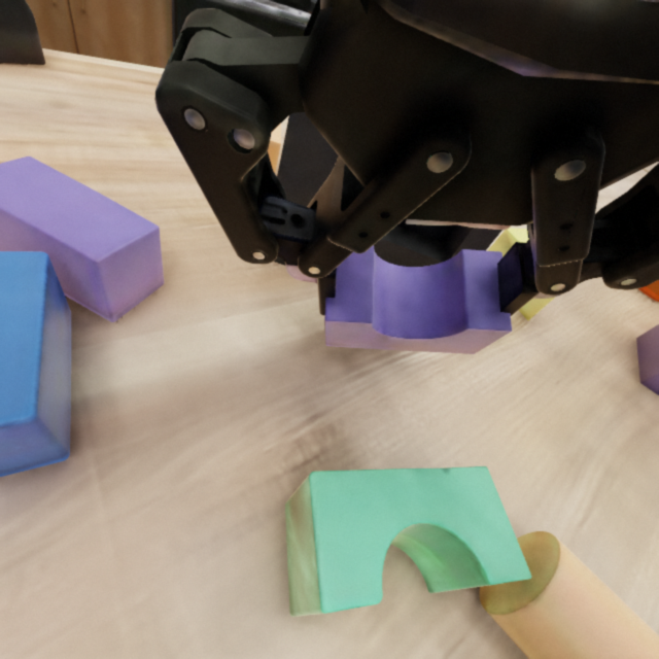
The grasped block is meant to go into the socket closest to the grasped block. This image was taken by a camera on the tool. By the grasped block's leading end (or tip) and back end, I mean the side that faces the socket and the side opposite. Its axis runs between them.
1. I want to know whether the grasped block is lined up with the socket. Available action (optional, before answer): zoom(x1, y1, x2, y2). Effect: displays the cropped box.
zoom(290, 120, 590, 420)
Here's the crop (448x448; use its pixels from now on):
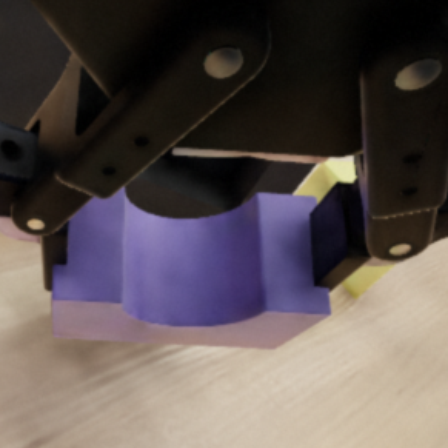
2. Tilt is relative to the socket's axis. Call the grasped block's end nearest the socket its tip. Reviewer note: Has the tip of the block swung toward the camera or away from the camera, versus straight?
The tip has swung 25° toward the camera.
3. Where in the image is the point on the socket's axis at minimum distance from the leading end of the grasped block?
(173, 210)
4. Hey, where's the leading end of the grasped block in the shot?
(172, 219)
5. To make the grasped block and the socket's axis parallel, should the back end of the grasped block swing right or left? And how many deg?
0 degrees
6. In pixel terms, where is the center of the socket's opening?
(173, 139)
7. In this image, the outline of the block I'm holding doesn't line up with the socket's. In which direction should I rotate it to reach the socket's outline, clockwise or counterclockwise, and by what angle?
Clockwise, 15°.
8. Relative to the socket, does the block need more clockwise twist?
Yes.
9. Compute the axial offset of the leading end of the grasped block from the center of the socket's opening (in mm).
46.2 mm
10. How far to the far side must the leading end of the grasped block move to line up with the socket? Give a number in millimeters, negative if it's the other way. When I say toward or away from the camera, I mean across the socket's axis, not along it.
-3.7
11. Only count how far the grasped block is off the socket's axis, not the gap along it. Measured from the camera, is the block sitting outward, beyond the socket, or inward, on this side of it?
Outward
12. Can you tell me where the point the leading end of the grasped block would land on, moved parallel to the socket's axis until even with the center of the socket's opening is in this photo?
(172, 148)
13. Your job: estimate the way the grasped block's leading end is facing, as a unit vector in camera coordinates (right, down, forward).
[0.07, -0.95, 0.31]
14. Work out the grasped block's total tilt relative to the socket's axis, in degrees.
25 degrees
